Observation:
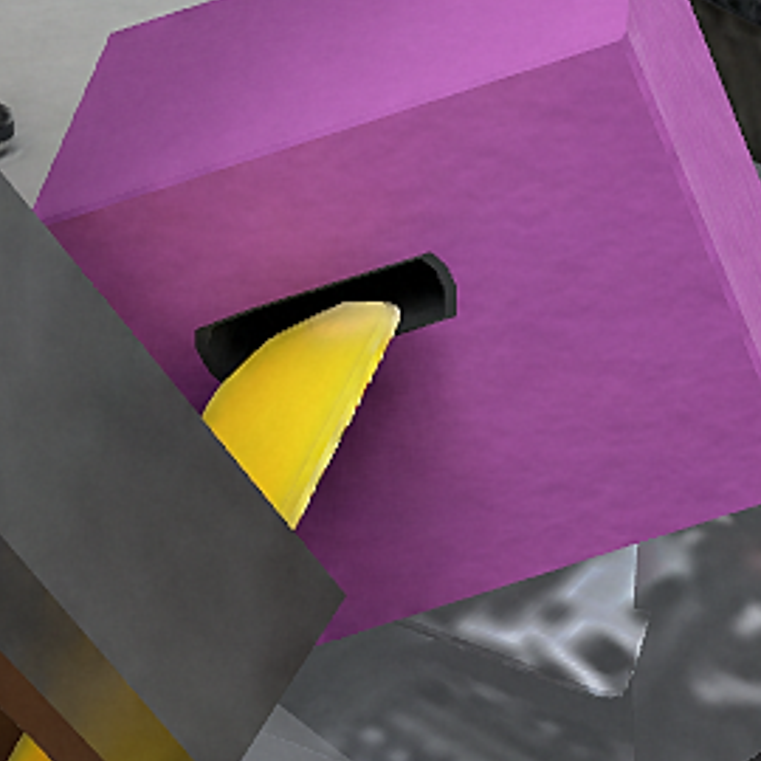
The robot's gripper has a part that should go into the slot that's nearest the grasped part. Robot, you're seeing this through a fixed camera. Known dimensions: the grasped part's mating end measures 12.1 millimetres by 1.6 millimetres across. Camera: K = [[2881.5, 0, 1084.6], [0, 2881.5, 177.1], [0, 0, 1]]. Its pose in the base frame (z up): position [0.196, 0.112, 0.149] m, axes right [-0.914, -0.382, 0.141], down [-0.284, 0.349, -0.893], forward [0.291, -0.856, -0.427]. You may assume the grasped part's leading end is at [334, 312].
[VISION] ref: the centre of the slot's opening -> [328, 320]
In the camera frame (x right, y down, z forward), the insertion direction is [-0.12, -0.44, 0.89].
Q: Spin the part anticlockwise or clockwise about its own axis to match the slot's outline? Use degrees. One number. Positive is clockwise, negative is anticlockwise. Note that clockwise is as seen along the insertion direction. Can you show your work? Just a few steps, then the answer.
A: Across its leading end, its midline runs from [329, 304] to [340, 321]
Matched to the slot, that would run from [330, 304] to [338, 321]
So it's rolled about 8° anticlockwise
Final answer: 8

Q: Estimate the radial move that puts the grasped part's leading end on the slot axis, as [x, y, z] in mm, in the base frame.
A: [0.3, 0.2, -0.5]

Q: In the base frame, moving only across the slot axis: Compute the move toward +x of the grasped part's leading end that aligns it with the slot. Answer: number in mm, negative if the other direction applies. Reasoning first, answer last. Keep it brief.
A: Move to the right ≈ -0.3 mm, along [-0.86, -0.49, -0.16]
Move away from the viewer ≈ 0.5 mm, along [0.14, 0.08, -0.99]
x: -0.3 × -0.86 + 0.5 × 0.14 = 0.3 mm
Final answer: 0.3

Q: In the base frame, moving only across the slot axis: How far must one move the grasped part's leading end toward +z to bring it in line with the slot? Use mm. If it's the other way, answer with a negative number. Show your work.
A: Move to the right ≈ -0.3 mm, along [-0.86, -0.49, -0.16]
Move away from the viewer ≈ 0.5 mm, along [0.14, 0.08, -0.99]
z: -0.3 × -0.16 + 0.5 × -0.99 = -0.4 mm
Final answer: -0.4

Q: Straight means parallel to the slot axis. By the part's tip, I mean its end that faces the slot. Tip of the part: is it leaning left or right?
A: Right.

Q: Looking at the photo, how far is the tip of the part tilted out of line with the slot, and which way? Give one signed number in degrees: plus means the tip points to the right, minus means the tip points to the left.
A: 10°

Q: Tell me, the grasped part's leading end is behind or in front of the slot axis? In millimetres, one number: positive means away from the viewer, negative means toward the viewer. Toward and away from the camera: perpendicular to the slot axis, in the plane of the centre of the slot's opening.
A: -0.5

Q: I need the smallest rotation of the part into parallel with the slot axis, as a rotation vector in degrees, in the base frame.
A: [4, 2, 11]

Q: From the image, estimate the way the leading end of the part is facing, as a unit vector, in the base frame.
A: [0.33, -0.94, 0.08]

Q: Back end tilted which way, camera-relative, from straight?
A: Away from the camera.

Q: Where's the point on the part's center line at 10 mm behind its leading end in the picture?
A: [283, 404]

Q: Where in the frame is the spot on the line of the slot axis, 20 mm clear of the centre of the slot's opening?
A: [288, 496]

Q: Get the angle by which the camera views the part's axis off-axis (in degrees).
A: 37 deg

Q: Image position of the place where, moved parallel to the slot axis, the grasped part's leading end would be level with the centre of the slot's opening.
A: [334, 313]
